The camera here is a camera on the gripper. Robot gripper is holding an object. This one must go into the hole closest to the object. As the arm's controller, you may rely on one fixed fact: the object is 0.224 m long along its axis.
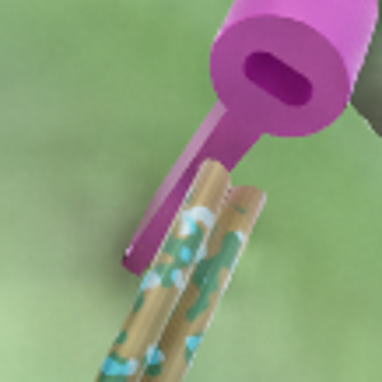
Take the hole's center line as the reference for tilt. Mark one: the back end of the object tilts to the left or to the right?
left
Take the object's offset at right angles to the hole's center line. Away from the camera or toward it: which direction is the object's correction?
Toward the camera.
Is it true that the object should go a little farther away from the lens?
No
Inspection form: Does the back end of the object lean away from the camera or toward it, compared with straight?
The back end leans 9° away from the camera.
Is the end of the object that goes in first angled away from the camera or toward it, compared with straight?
toward
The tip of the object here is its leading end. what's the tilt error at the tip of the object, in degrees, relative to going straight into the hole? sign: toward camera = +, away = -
+9°
